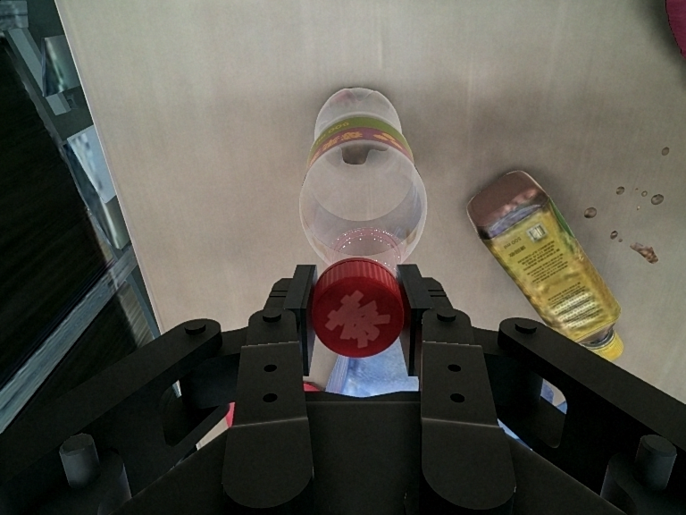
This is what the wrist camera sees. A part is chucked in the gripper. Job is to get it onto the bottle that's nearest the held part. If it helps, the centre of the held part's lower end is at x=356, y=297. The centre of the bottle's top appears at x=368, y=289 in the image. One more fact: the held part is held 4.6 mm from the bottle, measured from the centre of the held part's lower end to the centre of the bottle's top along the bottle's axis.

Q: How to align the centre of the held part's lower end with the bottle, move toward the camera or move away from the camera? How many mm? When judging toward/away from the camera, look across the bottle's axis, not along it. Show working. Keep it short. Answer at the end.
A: Leading end at x=356, y=297, bottle at x=368, y=289
Gap along the axis ≈ 4.6 mm
Pushed straight on, it lands at x=356, y=289
Its miss has a component of 0.7 px toward the camera
Scale that way ≈ 2.35 px/mm
Offset = 0.7 / 2.35 = 0.3 mm
Answer: Away, 0.3 mm

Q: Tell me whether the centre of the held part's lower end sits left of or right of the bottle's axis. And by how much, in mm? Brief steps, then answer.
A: Leading end at x=356, y=297, bottle at x=368, y=289
Gap along the axis ≈ 4.6 mm
Pushed straight on, it lands at x=356, y=289
Its miss has a component of 11.7 px left
Scale that way ≈ 2.86 px/mm
Offset = 11.7 / 2.86 = 4.1 mm
Answer: Left, 4.1 mm

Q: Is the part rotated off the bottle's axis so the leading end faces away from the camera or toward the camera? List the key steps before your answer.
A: If it were straight, the part would be seen about 36° from end-on
It's seen about 27° from end-on
Its tail end leans 36 - 27 = 9° toward the camera, so its leading end points away from the camera
Answer: Away

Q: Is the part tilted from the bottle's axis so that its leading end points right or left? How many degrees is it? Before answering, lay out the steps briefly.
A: Leading end at x=356, y=297
10 mm back along its center line: x=357, y=311
If it were straight, that would be at x=357, y=315
The difference has a component of 0.3 px right
At about 3.12 px/mm, that's 0.3 / 3.12 = 0.1 mm
Its tail end leans asin(0.1 / 10) = 1° that way, so its leading end points left
Answer: Left, 1°
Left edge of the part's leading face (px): x=313, y=298
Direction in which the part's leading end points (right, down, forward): [0.01, -0.37, 0.93]
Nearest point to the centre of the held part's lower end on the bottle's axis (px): x=368, y=297
